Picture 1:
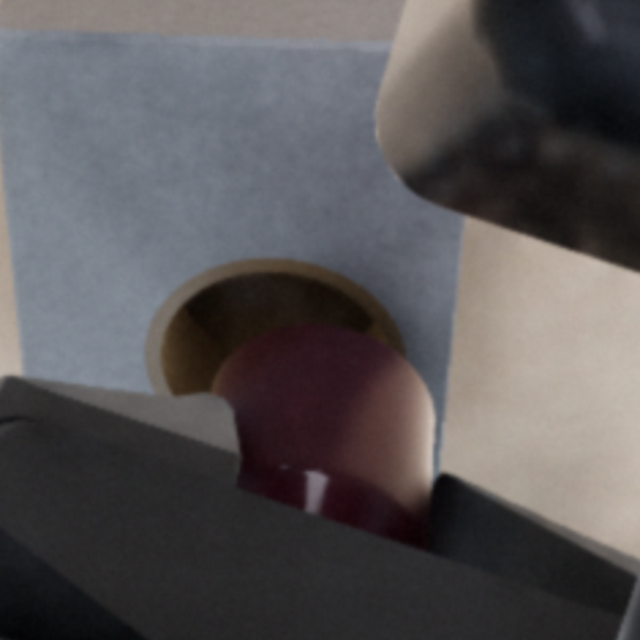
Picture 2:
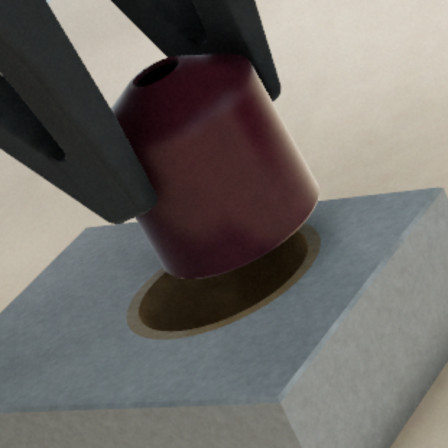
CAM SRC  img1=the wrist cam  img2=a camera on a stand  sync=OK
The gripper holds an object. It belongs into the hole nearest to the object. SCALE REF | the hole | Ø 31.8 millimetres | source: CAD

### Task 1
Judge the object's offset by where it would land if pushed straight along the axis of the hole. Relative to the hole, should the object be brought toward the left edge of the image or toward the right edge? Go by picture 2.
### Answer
It should be brought toward the left edge.
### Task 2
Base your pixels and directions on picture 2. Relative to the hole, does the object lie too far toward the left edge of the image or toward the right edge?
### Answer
It lies too far toward the right edge.
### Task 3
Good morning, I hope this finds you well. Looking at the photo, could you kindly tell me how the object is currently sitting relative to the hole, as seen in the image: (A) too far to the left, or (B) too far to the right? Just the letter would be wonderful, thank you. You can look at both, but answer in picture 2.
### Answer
B
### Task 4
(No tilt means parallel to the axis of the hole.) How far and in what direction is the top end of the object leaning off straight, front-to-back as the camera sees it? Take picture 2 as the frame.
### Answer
2° toward the camera
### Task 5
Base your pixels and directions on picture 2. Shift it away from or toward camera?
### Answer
Toward
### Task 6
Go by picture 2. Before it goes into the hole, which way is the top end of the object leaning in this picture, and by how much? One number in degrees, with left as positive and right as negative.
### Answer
4°
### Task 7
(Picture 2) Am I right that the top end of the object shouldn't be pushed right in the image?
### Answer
No
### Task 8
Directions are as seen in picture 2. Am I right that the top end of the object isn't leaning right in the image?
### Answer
Yes
